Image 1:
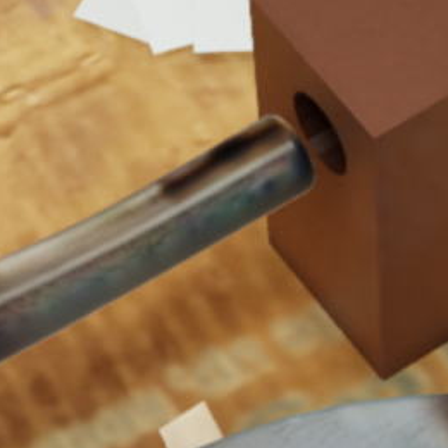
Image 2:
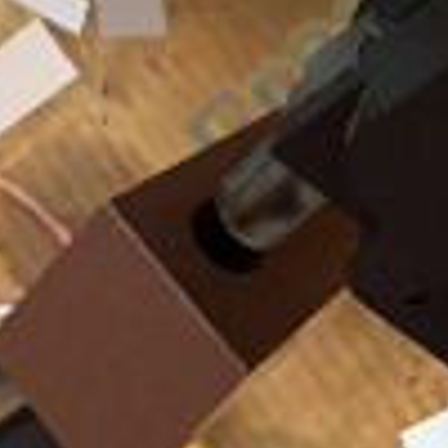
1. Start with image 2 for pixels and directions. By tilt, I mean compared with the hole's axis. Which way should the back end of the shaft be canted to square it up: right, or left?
It should be canted left.

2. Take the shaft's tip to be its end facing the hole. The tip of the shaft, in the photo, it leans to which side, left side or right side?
left

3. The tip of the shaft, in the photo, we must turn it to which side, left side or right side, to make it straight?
right
